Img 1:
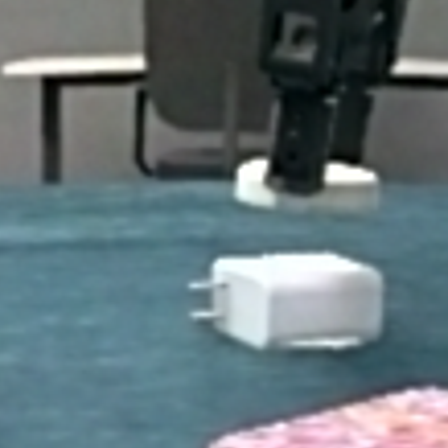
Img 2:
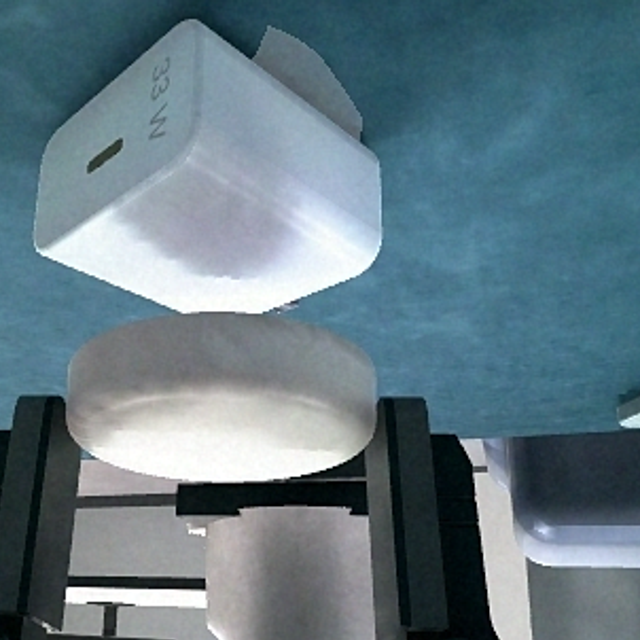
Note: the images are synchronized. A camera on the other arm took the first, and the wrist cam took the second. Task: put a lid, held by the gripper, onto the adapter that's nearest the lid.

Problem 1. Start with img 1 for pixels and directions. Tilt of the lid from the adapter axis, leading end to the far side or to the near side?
Far side
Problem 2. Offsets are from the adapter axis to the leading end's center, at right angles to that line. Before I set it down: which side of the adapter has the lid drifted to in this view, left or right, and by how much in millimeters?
Right, 3.6 millimeters
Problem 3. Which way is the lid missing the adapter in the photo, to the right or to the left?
It's missing it to the right.
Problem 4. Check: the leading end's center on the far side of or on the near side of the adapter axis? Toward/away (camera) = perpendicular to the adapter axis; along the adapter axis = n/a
Near side
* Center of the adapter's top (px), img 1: (296, 264)
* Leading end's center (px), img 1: (307, 201)
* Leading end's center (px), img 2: (219, 381)
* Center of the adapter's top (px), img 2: (203, 264)
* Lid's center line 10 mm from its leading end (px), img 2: (218, 433)
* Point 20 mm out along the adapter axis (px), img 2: (199, 358)
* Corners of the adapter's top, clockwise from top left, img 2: (34, 257), (179, 160), (372, 272), (218, 331)
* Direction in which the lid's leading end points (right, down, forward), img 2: [0.04, -0.94, 0.33]
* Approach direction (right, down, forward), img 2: [0.05, -0.96, 0.27]
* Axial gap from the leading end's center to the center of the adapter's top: 26.4 mm
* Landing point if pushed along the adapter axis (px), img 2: (224, 252)
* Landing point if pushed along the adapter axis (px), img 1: (305, 266)
